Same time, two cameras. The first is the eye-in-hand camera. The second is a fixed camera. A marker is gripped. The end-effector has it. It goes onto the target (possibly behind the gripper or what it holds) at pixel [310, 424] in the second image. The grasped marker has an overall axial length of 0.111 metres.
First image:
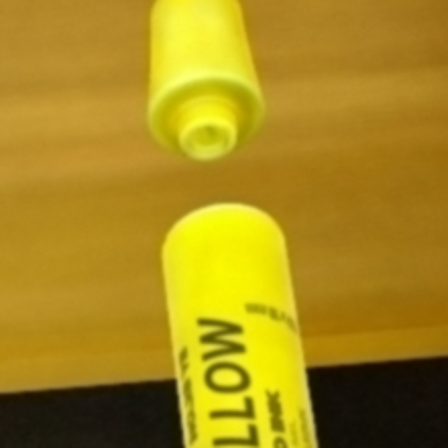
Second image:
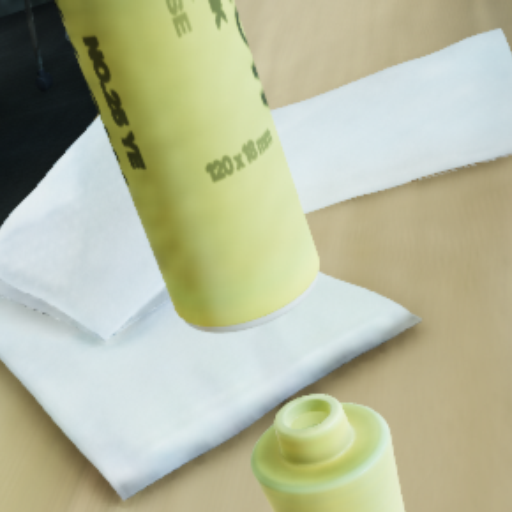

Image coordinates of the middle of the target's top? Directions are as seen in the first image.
(207, 133)
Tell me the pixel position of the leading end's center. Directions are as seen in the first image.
(221, 242)
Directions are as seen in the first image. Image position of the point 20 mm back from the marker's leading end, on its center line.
(237, 348)
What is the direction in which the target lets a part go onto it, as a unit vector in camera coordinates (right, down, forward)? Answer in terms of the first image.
[-0.02, -0.82, 0.58]
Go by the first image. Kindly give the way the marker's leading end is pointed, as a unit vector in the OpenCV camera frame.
[-0.05, -0.81, 0.58]
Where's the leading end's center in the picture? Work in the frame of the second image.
(248, 292)
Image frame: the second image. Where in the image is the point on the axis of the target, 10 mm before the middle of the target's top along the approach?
(288, 363)
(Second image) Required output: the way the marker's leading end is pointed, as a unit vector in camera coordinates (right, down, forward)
[0.39, 0.78, 0.49]
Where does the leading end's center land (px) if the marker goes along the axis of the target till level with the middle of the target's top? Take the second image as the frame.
(297, 428)
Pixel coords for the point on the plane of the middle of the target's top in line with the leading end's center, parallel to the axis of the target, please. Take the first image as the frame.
(211, 140)
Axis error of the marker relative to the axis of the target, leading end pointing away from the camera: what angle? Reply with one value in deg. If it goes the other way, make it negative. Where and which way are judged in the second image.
2
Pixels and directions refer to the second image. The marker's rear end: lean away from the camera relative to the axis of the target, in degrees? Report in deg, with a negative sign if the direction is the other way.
-2
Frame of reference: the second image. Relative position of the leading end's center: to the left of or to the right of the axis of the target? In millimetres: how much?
1.7 mm left
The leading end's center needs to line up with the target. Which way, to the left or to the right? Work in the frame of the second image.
Right
